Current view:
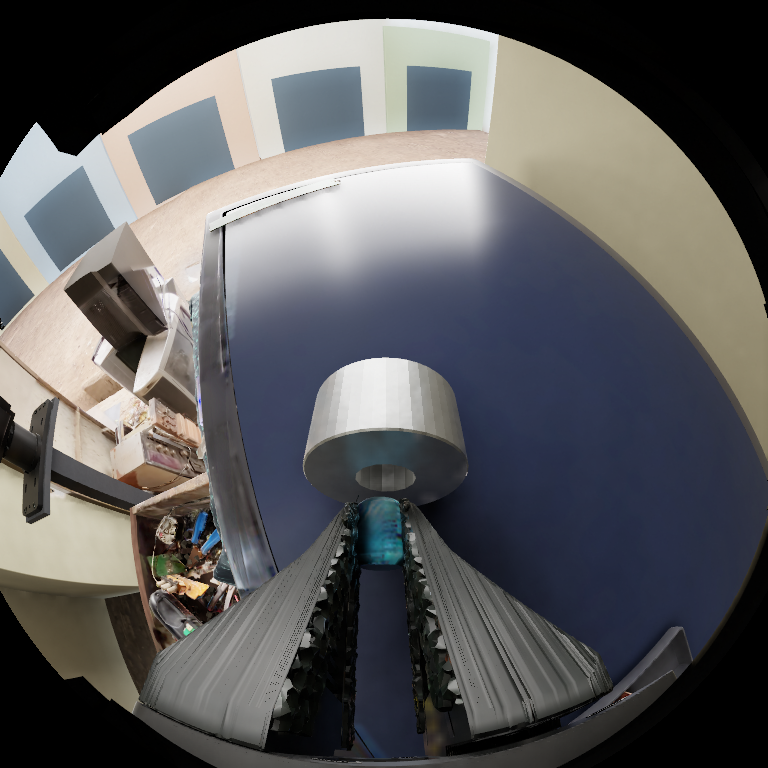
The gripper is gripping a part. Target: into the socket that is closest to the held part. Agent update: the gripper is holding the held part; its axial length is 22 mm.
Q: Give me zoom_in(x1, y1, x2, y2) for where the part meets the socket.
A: zoom_in(290, 440, 450, 600)
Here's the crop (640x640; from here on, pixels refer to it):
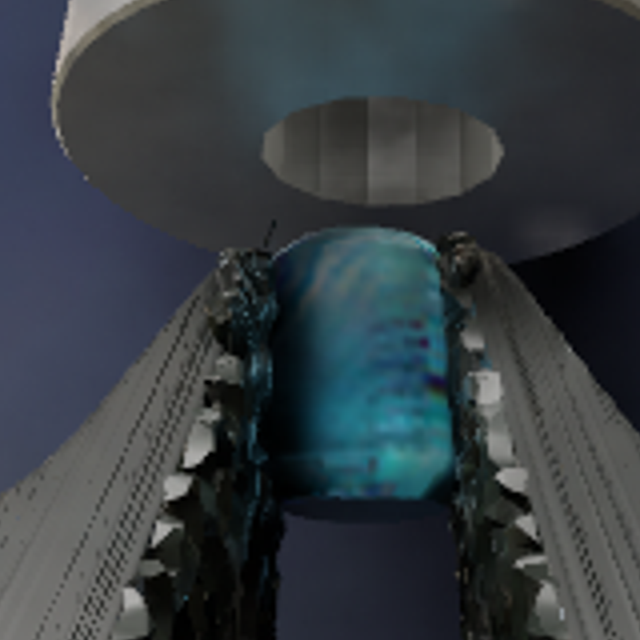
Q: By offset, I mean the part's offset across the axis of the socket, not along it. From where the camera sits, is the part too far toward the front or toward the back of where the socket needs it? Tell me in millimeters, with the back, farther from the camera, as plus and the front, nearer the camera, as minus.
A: +1.9 mm
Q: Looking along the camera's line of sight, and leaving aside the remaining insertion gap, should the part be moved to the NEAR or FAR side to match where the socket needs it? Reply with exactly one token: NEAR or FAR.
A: NEAR
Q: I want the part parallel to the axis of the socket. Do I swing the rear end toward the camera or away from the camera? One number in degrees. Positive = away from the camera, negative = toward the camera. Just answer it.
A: 1
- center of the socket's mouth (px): (382, 155)
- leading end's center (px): (362, 256)
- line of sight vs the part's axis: 66°
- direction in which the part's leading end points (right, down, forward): [0.00, -0.69, 0.72]
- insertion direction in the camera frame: [0.01, -0.70, 0.72]
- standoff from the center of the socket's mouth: 8.8 mm
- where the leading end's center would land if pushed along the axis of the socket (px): (363, 165)
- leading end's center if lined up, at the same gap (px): (381, 248)
